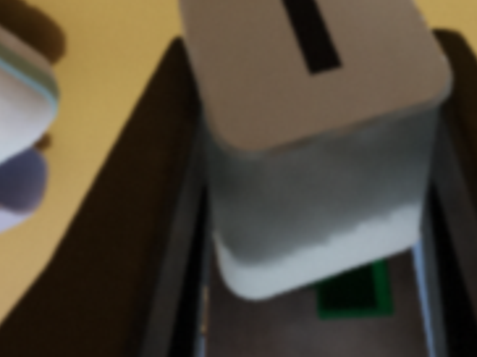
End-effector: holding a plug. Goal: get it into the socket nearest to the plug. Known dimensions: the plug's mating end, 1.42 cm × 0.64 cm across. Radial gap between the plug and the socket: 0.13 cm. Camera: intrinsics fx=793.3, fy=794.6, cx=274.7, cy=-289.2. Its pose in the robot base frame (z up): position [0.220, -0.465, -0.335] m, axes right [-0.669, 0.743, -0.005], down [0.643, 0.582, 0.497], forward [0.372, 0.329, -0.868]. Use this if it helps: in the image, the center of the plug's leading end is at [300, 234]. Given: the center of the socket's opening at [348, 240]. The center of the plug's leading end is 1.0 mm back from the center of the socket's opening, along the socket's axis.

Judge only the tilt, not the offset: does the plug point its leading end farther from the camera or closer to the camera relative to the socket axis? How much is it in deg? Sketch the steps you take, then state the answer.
If it were straight, the plug would be seen about 27° from end-on
It's seen about 26° from end-on
Its back end leans 27 - 26 = 1° closer to the camera, so its leading end points farther from the camera
Answer: Farther, 1°

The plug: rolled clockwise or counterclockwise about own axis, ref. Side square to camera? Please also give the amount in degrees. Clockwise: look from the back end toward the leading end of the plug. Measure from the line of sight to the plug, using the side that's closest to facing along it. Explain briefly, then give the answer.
Across its leading end, its midline runs from [282, 239] to [318, 228]
Square to the camera, that would run from [281, 232] to [319, 235]
So it's rolled about 20° counterclockwise
Answer: Counterclockwise, 20°

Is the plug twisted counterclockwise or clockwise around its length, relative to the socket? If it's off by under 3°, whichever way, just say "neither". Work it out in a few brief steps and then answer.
Across its leading end, its midline runs from [282, 239] to [318, 228]
Matched to the socket, that would run from [281, 234] to [319, 233]
So it's rolled about 14° counterclockwise
Answer: Counterclockwise

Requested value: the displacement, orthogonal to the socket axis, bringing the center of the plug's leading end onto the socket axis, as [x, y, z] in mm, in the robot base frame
[-4.4, 4.9, 0.3]

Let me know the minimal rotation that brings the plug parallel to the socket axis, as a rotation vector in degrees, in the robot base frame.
[0, 0, 0]

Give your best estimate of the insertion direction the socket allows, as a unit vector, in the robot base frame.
[0.74, 0.67, 0.00]

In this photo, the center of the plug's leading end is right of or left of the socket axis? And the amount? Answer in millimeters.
Left, 6.6 mm

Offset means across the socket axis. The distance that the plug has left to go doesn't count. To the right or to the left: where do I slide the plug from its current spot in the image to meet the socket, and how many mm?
To the right, 6.6 mm

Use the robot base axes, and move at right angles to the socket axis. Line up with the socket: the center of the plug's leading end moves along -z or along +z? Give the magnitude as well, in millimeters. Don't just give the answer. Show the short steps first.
Move right ≈ 6.6 mm, along [-0.67, 0.74, 0.10]
Move farther from the camera ≈ 0.4 mm, along [-0.07, 0.07, -0.99]
z: 6.6 × 0.1 + 0.4 × -0.99 = 0.3 mm
Answer: +z, 0.3 mm

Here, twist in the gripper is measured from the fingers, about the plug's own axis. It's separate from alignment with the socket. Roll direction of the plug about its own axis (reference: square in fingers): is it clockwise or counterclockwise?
Counterclockwise
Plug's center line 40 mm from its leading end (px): [306, 46]
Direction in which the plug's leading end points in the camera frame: [0.00, 0.86, 0.51]
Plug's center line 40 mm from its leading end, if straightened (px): [304, 42]
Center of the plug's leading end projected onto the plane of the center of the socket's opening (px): [300, 237]
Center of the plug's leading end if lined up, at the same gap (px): [348, 236]
